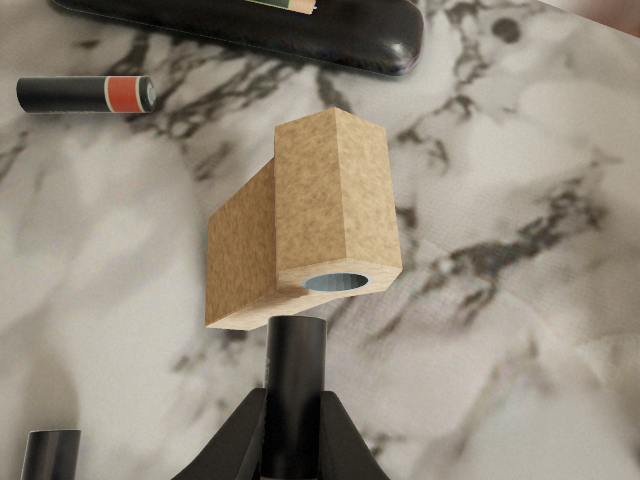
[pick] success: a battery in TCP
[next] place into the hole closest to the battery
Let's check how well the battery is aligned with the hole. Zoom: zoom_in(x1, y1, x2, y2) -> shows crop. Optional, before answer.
zoom_in(160, 190, 450, 480)
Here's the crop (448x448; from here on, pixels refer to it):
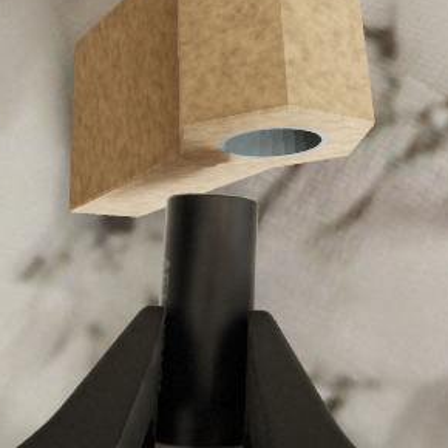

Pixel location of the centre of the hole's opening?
[272, 143]

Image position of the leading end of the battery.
[212, 198]

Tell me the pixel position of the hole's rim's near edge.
[273, 128]

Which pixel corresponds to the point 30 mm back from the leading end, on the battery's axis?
[201, 411]

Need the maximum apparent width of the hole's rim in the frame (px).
99 px

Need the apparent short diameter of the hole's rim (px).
28 px

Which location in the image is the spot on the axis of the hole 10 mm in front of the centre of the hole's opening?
[276, 207]

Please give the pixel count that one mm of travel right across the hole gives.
6.4

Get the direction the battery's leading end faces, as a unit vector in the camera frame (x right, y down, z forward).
[0.04, -0.96, 0.28]

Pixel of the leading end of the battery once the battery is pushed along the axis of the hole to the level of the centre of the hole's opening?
[211, 149]

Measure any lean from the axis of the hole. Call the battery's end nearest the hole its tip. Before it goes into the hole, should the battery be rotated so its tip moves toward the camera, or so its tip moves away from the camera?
It should be rotated so its tip moves away from the camera.

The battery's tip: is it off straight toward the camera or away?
Toward, by 5°.

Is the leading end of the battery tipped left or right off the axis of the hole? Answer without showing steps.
Right

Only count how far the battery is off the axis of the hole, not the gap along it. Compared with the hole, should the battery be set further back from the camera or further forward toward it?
Further forward
